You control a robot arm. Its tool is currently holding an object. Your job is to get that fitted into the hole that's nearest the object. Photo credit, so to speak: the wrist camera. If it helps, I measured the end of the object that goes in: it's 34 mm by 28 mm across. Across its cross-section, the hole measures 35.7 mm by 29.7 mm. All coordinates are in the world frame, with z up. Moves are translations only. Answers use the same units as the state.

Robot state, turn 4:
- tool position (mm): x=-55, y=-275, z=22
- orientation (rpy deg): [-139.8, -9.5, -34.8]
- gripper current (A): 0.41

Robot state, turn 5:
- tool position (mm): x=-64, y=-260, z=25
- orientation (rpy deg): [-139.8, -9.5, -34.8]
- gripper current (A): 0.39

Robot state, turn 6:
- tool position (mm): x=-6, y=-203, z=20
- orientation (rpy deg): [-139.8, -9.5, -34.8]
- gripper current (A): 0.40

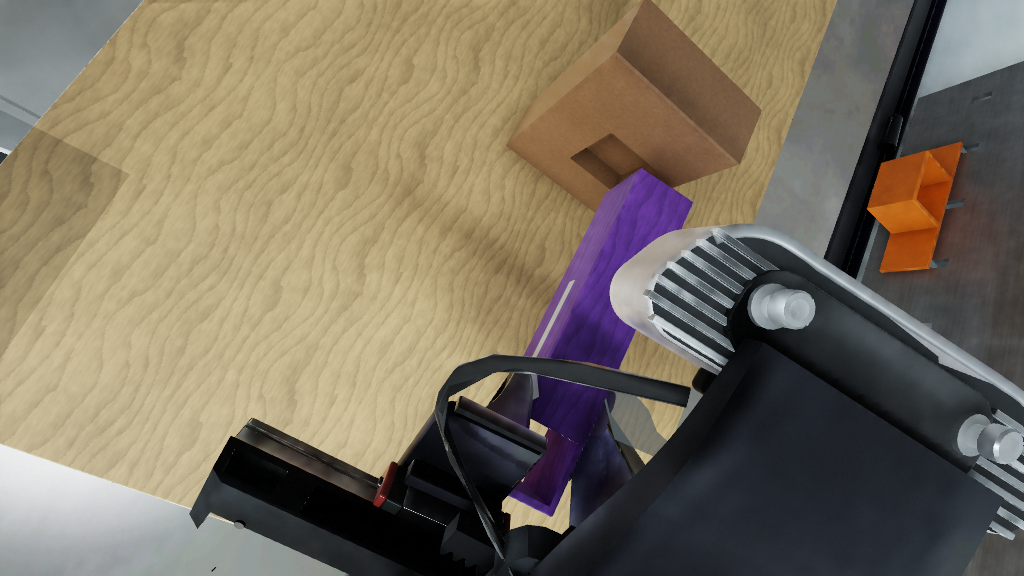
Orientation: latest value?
[-139.8, -9.5, -34.8]
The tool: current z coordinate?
20
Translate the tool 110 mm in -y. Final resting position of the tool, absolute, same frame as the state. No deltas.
x=-6, y=-313, z=20
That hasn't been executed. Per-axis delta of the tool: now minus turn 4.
x=49, y=72, z=-2
